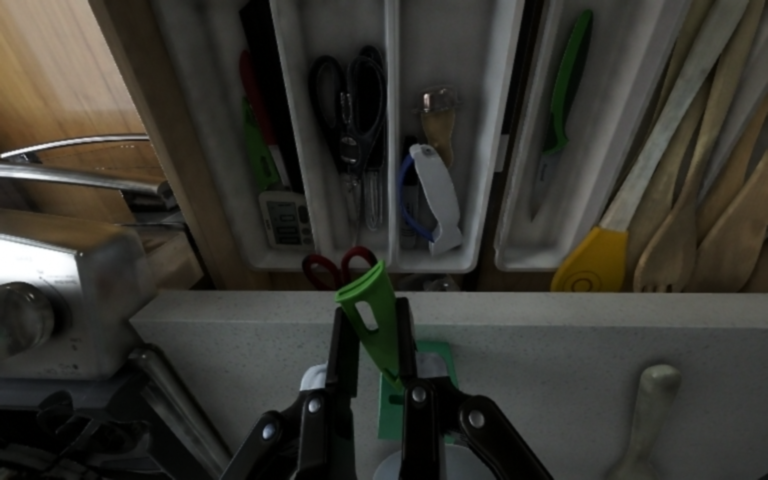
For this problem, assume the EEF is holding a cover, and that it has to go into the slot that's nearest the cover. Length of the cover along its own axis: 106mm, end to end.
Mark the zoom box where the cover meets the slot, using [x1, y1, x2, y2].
[350, 320, 450, 420]
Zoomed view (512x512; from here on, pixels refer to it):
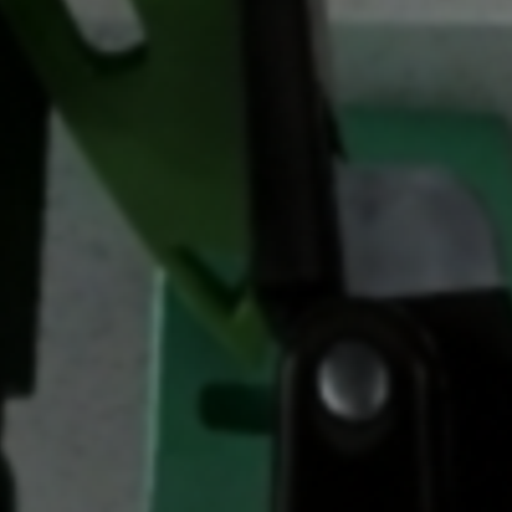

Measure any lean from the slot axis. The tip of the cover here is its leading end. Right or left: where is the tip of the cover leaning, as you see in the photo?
right

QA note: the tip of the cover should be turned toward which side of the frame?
Left

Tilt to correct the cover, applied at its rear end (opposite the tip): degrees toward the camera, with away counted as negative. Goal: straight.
-6°

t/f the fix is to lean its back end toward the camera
false
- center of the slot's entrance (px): (257, 409)
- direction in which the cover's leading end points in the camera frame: [0.19, 0.83, 0.53]
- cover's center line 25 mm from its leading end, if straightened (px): (272, 234)
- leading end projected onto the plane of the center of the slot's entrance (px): (250, 389)
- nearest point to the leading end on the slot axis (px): (262, 375)
